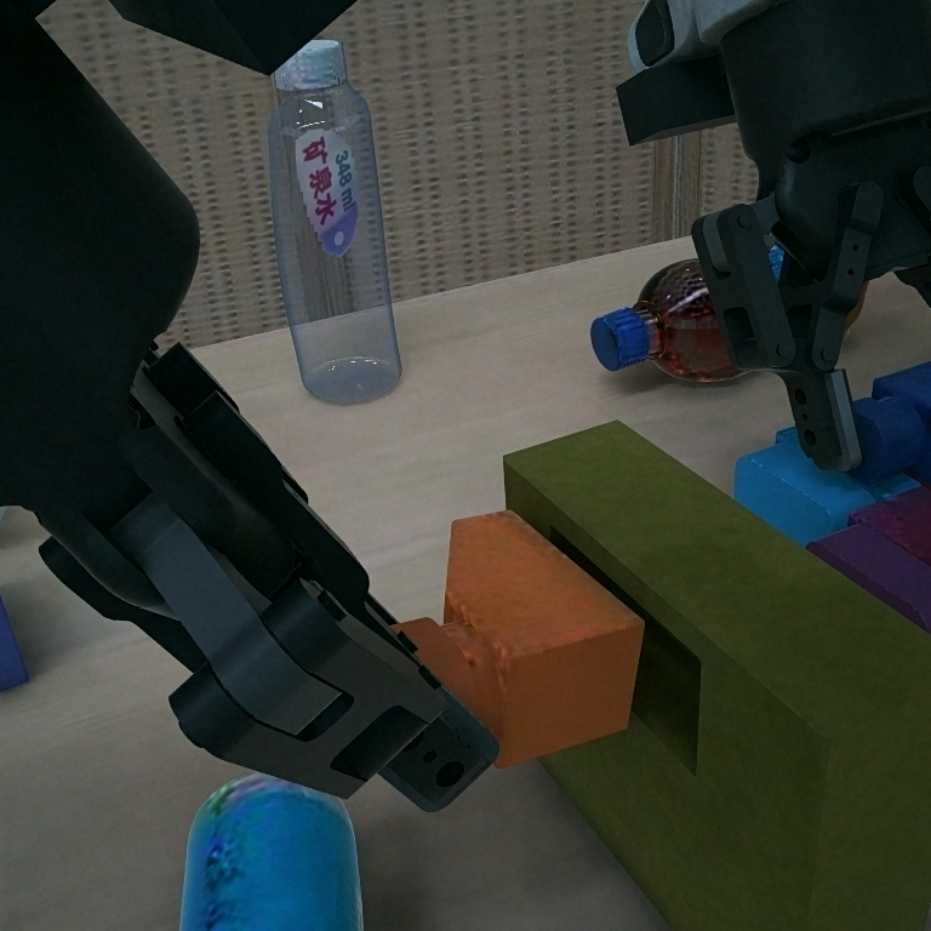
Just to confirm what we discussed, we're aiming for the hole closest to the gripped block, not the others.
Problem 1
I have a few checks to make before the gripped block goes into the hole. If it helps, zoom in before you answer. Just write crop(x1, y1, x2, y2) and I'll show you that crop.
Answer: crop(360, 451, 840, 931)
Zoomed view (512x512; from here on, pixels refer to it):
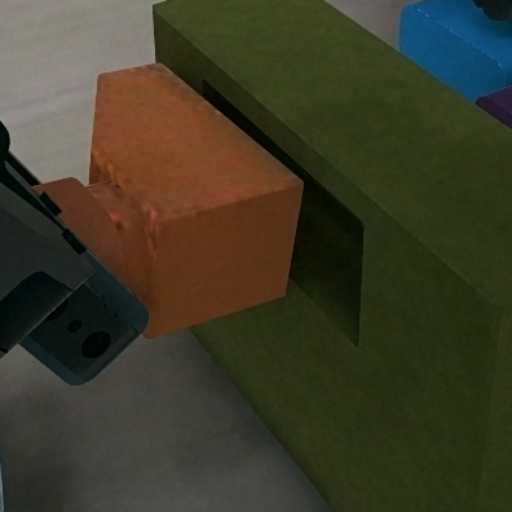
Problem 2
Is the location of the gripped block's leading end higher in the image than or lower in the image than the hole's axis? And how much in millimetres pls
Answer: Higher, 11.8 mm
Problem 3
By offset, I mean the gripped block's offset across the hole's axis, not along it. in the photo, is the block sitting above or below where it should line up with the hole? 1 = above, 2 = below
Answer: 1
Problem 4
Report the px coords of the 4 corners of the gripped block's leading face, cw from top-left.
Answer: (161, 60), (306, 181), (287, 297), (150, 164)
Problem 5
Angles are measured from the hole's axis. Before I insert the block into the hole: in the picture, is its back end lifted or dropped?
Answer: Lifted
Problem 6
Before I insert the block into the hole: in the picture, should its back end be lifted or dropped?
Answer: Dropped
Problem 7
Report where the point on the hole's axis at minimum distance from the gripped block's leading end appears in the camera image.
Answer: (257, 211)
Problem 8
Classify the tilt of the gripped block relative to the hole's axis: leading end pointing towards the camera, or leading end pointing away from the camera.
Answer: Away
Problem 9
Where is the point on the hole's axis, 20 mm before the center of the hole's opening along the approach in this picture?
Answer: (201, 234)
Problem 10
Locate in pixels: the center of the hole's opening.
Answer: (275, 204)
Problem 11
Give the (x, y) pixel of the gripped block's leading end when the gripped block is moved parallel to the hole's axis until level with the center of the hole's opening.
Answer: (237, 165)
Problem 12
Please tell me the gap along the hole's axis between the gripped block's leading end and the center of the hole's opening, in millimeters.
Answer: 4.9 mm
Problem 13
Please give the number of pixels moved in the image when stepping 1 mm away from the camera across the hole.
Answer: 1.8
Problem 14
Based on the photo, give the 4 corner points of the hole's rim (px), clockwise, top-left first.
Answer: (202, 77), (364, 223), (358, 349), (206, 190)
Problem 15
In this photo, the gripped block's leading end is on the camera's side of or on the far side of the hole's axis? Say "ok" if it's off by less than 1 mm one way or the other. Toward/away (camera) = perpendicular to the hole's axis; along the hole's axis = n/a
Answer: Far side
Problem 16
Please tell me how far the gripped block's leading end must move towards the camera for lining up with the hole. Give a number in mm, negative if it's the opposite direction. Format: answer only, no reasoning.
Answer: 11.5
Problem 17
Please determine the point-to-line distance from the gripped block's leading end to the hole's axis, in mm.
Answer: 16.5 mm
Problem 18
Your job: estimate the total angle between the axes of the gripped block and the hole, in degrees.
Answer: 9.9°
